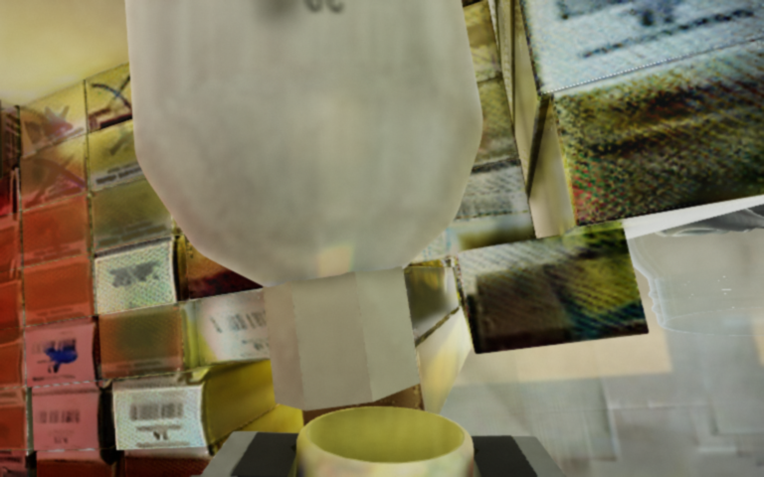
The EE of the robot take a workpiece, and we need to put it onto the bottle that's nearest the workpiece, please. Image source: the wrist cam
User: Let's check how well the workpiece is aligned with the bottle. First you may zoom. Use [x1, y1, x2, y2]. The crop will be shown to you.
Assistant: [210, 157, 530, 477]
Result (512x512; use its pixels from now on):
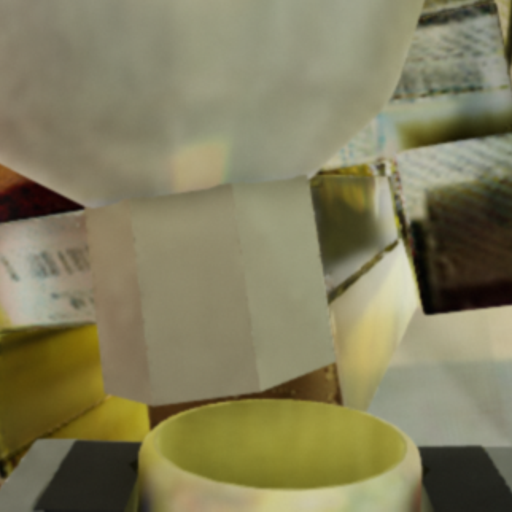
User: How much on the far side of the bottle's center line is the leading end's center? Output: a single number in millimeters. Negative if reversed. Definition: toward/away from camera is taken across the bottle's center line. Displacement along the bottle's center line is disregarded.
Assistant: 2
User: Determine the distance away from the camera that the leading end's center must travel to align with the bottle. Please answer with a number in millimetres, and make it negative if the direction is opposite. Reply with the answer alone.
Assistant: -2
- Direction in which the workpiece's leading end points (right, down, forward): [0.02, -0.99, 0.13]
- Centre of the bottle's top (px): (226, 365)
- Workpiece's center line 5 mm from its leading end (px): (279, 479)
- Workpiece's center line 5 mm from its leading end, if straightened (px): (285, 478)
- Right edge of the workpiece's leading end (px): (415, 435)
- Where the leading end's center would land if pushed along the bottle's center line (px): (268, 354)
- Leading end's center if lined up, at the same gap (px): (237, 450)
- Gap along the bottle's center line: 10 mm
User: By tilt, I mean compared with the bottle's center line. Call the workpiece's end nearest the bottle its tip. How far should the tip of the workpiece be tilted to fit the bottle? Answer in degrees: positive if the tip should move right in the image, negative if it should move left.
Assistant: -10°
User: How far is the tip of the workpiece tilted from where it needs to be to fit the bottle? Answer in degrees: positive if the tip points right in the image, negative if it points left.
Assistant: +10°
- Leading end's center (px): (279, 436)
